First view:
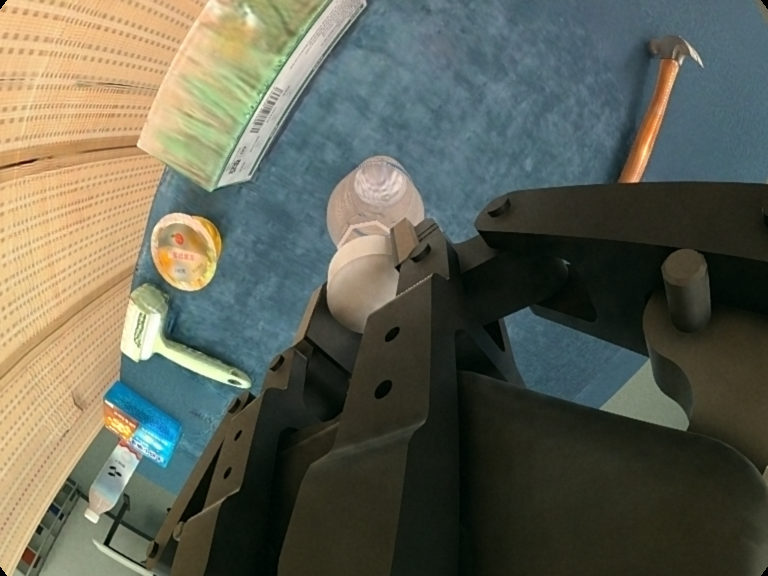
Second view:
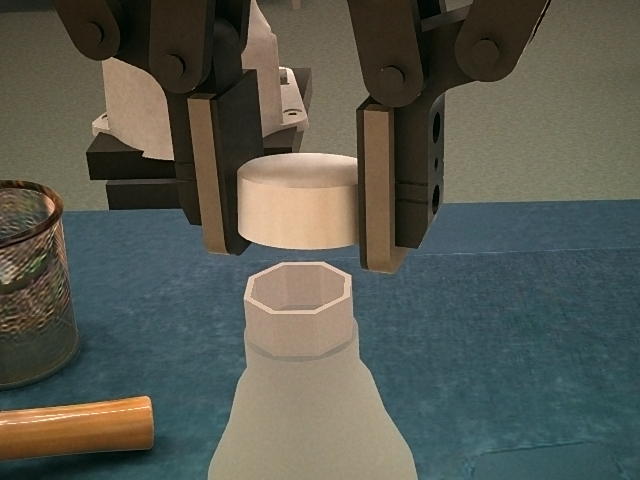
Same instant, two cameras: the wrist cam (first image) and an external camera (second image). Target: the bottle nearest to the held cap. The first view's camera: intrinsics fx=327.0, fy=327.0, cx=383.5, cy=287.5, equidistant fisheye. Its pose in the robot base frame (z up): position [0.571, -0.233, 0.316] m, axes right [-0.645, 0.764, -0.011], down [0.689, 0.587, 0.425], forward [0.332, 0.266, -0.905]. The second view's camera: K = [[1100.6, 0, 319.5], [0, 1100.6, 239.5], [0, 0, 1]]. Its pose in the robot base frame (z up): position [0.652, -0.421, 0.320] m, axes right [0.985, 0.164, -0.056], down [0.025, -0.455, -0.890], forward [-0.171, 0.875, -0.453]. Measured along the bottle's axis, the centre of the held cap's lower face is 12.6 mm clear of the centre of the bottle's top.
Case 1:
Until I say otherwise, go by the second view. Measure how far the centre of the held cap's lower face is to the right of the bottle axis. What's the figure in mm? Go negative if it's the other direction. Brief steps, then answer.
Leading end at (307, 228), bottle at (298, 286)
Gap along the axis ≈ 12.6 mm
Pushed straight on, it lands at (310, 278)
Its miss has a component of 13.1 px to the right
Scale that way ≈ 4.47 px/mm
Offset = 13.1 / 4.47 = 2.9 mm
Final answer: 2.9
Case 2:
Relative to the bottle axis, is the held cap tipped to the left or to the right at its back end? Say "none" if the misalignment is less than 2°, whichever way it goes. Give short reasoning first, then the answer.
Leading end at (307, 228)
10 mm back along its center line: (307, 184)
If it were straight, that would be at (304, 187)
The difference has a component of 3.3 px to the right
At about 4.62 px/mm, that's 3.3 / 4.62 = 0.7 mm
Its back end leans asin(0.7 / 10) = 4° that way, so its leading end points to the left
Final answer: right
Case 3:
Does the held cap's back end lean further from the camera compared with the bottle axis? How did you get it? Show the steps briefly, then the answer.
Leading end at (307, 228)
10 mm back along its center line: (307, 184)
If it were straight, that would be at (304, 187)
The difference has a component of 3.3 px further from the camera
At about 1.88 px/mm, that's 3.3 / 1.88 = 1.8 mm
Its back end leans asin(1.8 / 10) = 10° that way, so its leading end points nearer to the camera
Final answer: yes
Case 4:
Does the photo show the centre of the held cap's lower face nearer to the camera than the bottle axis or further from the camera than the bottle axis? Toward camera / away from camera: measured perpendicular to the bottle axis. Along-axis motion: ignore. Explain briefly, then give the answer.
The second view: leading end at (307, 228), bottle at (298, 286)
The first view: leading end at (372, 275), bottle at (369, 252)
Let g be the gap along the axis, d the offset away from the second view's camera, and s the offset to the right in the second view
s ≈ 2.9 mm
In the second view it looks 12.5 mm out along the axis: 0.87 g + 0.49 d = 12.5
In the first view it looks 2.1 mm across the axis (right is positive): 0.95 d - 0.32 s = 2.1
Solving: g = 12.6 mm, d = 3.2 mm
Final answer: further
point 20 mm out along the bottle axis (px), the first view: (366, 273)
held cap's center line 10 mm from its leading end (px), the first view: (375, 292)
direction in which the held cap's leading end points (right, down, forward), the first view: [-0.11, -0.55, 0.83]
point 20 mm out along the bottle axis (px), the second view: (292, 205)
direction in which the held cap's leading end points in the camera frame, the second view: [-0.01, 0.96, 0.29]
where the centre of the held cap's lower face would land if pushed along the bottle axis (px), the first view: (374, 262)
